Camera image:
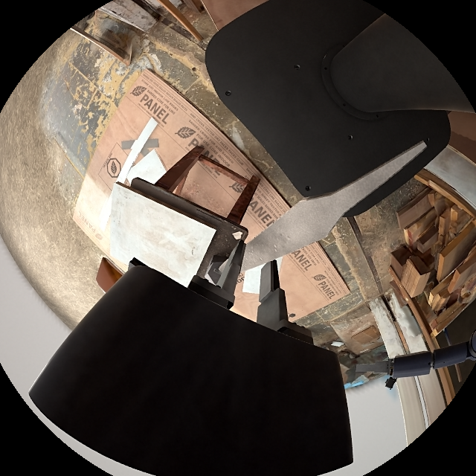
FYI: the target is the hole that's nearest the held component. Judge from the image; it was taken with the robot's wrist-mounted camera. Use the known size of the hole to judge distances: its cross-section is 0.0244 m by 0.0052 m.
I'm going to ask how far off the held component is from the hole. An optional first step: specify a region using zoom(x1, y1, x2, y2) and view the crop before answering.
zoom(160, 220, 260, 320)
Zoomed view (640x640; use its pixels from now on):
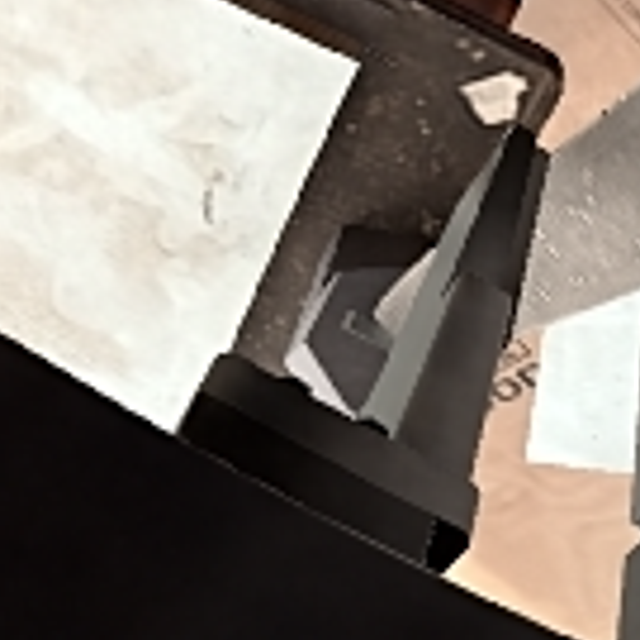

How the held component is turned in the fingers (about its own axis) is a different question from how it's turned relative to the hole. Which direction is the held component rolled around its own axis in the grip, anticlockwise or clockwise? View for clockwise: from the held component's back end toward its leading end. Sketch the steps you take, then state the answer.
Across its leading end, its midline runs from (375, 310) to (415, 362)
Square in the fingers, that would run from (366, 320) to (424, 352)
So it's rolled about 24° clockwise
Final answer: clockwise

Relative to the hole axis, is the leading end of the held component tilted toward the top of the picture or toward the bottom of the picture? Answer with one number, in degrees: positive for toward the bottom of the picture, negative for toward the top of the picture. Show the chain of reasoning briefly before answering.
Leading end at (395, 336)
50 mm back along its center line: (435, 312)
If it were straight, that would be at (436, 306)
The difference has a component of 6.2 px toward the bottom of the picture
At about 3.82 px/mm, that's 6.2 / 3.82 = 1.6 mm
Its back end leans asin(1.6 / 50) = 2° that way, so its leading end points toward the top of the picture
Final answer: -2

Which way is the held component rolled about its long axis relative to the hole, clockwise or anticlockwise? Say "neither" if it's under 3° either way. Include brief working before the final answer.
Across its leading end, its midline runs from (375, 310) to (415, 362)
Matched to the hole, that would run from (366, 321) to (424, 352)
So it's rolled about 25° clockwise
Final answer: clockwise

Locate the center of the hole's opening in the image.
(386, 339)

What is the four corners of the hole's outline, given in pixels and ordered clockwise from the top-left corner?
(355, 313), (425, 350), (418, 365), (347, 328)

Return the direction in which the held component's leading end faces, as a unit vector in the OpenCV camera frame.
[-0.29, 0.30, 0.91]

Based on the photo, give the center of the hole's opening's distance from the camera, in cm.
36.4 cm

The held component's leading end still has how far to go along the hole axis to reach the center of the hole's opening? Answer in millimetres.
Unclear when looking along the axis: probably 0 to 18 mm. A look from the side would settle it.

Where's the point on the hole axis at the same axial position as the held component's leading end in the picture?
(393, 334)

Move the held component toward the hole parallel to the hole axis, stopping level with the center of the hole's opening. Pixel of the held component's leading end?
(388, 341)
